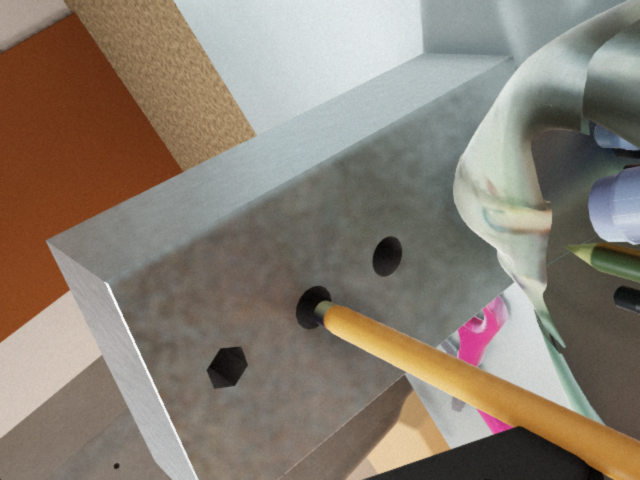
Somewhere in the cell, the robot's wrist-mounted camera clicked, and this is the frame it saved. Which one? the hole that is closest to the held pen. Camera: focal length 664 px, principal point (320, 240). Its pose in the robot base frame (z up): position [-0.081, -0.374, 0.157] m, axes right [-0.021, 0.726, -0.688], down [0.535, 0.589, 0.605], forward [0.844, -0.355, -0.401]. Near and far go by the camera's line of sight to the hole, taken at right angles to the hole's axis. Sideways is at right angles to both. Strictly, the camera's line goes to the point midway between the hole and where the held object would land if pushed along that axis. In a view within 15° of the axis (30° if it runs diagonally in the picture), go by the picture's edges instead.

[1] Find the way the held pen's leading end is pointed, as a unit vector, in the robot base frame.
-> [0.56, -0.83, -0.03]
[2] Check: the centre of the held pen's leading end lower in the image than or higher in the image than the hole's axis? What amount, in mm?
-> 0.0 mm
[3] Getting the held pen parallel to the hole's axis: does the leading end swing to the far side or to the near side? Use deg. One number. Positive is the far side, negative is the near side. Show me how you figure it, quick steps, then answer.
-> If it were straight, the held pen would be seen about 45° from end-on
It's seen about 41° from end-on
Its rear end leans 45 - 41 = 4° to the near side, so its leading end points to the far side
Final answer: -4
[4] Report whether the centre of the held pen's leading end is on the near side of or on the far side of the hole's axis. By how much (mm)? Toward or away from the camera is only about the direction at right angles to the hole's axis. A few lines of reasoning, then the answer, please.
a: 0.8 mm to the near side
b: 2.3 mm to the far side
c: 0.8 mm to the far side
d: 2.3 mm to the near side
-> Leading end at (320, 311), hole at (313, 307)
Gap along the axis ≈ 0.6 mm
Pushed straight in, it lands at (319, 310)
Its miss has a component of 6.2 px to the far side
Scale that way ≈ 2.7 px/mm
Offset = 6.2 / 2.7 = 2.3 mm
Final answer: b
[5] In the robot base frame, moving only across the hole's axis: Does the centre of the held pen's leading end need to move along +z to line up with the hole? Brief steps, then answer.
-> Move toward the bottom of the picture ≈ 0.0 mm, along [0.41, 0.24, 0.88]
Move to the far side ≈ -2.3 mm, along [0.76, 0.45, -0.47]
z: 0.0 × 0.88 + -2.3 × -0.47 = 1.1 mm
Final answer: Yes
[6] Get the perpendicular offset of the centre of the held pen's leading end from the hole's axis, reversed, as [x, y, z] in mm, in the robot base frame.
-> [-1.7, -1.0, 1.0]
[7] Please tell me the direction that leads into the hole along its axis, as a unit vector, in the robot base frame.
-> [0.51, -0.86, 0.00]
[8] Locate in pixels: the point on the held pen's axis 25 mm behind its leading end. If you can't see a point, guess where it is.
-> (384, 342)
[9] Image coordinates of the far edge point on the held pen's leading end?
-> (329, 315)
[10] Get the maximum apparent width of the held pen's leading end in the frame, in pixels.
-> 25
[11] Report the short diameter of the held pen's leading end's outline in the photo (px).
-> 18
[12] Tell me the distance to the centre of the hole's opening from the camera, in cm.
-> 17.6 cm
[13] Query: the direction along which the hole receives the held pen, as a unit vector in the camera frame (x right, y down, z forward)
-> [-0.63, -0.23, 0.74]
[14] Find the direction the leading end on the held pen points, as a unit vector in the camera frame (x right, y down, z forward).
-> [-0.59, -0.21, 0.78]
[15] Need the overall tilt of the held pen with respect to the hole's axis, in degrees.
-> 4
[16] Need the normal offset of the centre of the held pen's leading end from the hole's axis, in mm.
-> 2.3
